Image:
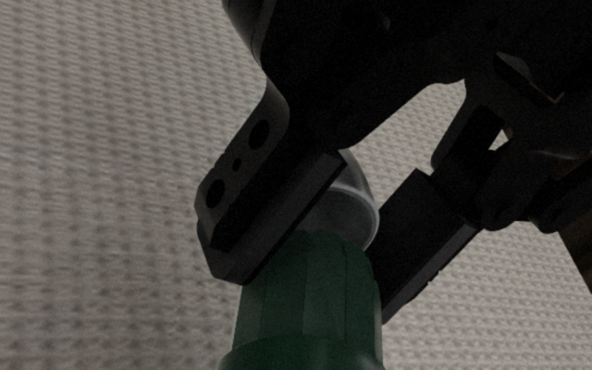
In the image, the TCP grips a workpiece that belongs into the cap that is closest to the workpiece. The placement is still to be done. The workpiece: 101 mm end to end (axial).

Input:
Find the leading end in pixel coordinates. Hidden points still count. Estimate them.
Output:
x=310, y=270
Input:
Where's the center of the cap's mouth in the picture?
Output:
x=304, y=237
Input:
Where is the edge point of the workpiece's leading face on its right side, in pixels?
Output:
x=373, y=265
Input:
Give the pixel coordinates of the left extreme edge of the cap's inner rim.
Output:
x=236, y=255
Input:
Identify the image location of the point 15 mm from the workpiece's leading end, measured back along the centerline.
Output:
x=307, y=321
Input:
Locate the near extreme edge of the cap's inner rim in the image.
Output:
x=292, y=193
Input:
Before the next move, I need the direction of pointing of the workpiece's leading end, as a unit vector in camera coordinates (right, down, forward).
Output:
[0.07, -0.67, 0.74]
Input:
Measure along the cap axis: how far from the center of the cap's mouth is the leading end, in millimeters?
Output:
8 mm
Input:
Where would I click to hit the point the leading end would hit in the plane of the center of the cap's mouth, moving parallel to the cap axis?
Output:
x=304, y=245
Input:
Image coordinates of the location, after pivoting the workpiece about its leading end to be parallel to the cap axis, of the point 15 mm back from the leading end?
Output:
x=324, y=323
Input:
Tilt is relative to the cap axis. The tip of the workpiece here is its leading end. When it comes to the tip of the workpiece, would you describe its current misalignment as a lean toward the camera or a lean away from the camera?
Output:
Away
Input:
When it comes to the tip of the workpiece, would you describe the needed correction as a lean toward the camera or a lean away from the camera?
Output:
Toward
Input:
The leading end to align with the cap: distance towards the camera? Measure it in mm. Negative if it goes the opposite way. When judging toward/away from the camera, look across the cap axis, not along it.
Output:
3
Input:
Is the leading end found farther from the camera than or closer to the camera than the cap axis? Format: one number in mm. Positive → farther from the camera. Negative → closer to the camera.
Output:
3
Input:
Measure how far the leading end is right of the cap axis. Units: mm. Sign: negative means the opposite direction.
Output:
-1
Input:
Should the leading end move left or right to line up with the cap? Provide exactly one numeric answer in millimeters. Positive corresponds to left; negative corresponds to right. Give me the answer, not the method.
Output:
-1
